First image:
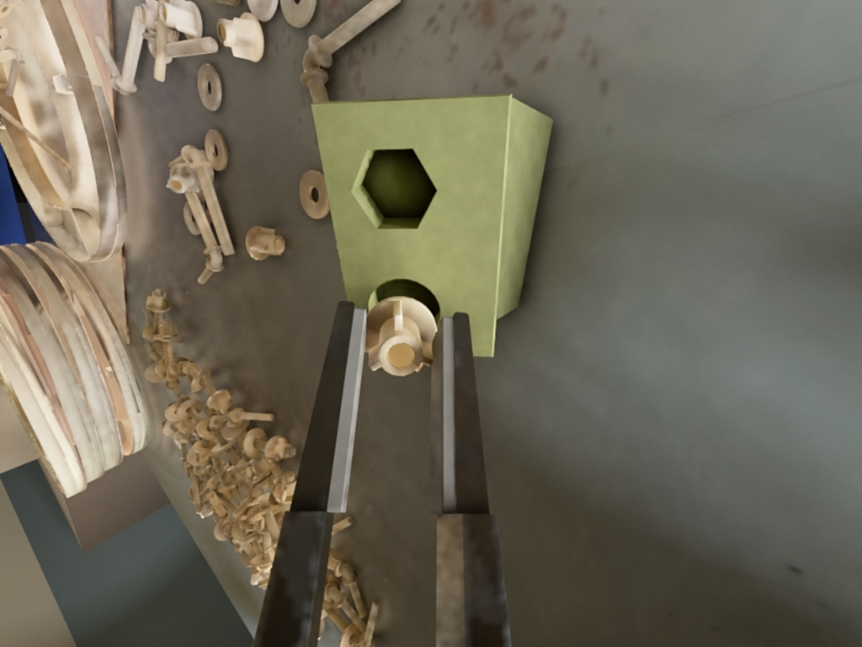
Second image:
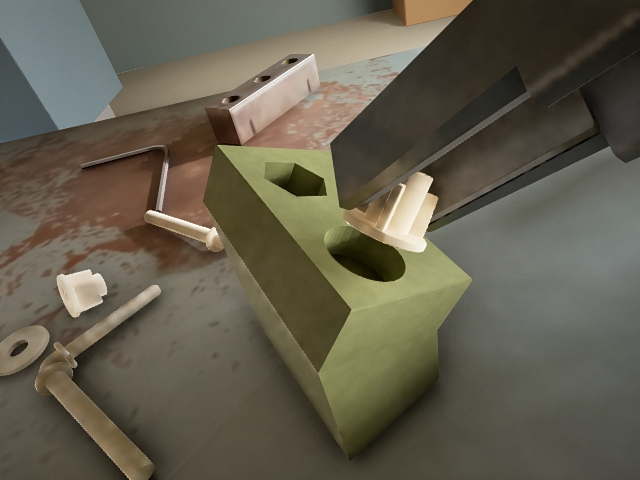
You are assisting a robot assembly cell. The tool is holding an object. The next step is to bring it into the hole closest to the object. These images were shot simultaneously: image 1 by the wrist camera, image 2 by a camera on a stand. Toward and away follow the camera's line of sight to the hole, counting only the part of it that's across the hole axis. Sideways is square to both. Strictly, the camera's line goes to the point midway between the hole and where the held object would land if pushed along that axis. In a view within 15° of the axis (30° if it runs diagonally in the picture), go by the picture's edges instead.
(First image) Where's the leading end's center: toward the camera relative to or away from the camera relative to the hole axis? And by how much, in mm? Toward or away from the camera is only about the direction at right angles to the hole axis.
Away, 2.3 mm
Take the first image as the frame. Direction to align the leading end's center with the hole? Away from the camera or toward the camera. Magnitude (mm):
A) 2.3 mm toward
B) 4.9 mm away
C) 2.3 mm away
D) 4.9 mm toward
A
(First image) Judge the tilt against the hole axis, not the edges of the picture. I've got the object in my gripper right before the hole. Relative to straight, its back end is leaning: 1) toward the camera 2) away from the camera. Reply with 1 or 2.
1
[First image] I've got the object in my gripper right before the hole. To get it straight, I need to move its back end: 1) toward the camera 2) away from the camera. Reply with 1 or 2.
2
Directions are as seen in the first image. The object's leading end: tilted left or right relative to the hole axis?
Left
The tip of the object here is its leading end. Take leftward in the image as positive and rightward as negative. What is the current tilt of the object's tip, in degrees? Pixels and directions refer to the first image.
7°
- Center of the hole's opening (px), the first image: (404,311)
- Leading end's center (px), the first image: (399,331)
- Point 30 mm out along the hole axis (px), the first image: (385,368)
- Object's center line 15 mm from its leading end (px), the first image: (400,350)
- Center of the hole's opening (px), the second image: (365,251)
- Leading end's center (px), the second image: (382,232)
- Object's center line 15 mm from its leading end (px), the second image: (405,181)
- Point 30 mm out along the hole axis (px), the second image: (411,158)
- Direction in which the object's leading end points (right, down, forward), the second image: [-0.37, 0.89, 0.25]
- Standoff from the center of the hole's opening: 8.7 mm
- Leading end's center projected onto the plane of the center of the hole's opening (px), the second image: (369,257)
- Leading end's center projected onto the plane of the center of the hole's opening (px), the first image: (404,317)
